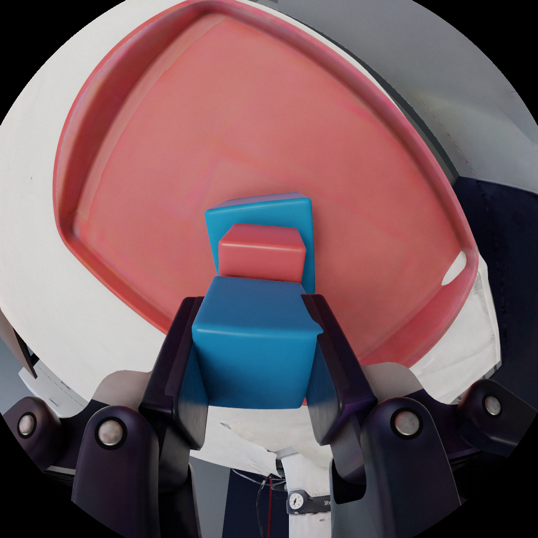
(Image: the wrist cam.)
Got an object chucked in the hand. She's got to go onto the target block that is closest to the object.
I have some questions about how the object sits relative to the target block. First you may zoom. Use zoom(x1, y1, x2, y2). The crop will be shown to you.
zoom(180, 170, 400, 390)
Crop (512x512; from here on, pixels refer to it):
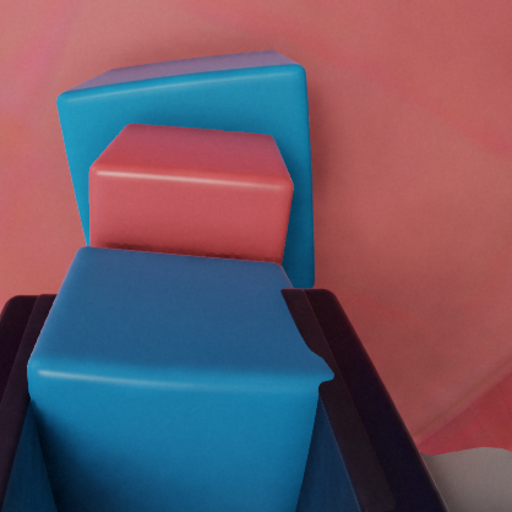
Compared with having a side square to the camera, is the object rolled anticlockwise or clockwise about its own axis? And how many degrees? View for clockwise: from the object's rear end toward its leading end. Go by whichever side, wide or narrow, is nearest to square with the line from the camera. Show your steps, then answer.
Across its leading end, its midline runs from (76, 331) to (266, 345)
Square to the camera, that would run from (76, 340) to (267, 337)
So it's rolled about 6° clockwise
Answer: 6° clockwise
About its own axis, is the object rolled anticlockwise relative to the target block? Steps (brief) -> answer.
Across its leading end, its midline runs from (76, 331) to (266, 345)
Matched to the target block, that would run from (76, 335) to (266, 342)
So it's rolled about 2° clockwise
Answer: No
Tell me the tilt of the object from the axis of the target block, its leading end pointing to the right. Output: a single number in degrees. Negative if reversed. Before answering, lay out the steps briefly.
Leading end at (172, 340)
20 mm back along its center line: (174, 430)
If it were straight, that would be at (157, 439)
The difference has a component of 15.1 px to the right
At about 8.52 px/mm, that's 15.1 / 8.52 = 1.8 mm
Its rear end leans asin(1.8 / 20) = 5° that way, so its leading end points to the left
Answer: -5
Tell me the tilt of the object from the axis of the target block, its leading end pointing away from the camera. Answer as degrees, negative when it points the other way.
6
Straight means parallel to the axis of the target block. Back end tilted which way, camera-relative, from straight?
Toward the camera.
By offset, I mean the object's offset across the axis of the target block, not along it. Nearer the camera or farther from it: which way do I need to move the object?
Nearer the camera.
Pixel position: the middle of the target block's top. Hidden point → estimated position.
(184, 266)
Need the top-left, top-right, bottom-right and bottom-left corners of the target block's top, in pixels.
(86, 164), (297, 182), (268, 350), (91, 334)
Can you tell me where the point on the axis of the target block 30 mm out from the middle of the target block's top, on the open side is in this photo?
(163, 413)
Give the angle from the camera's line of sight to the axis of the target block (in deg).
29
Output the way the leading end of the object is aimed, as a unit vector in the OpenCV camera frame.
[-0.07, -0.33, 0.94]
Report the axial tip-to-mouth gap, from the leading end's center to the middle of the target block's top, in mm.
4.5
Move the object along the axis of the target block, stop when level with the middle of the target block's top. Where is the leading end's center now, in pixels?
(174, 323)
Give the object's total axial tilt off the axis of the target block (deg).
8
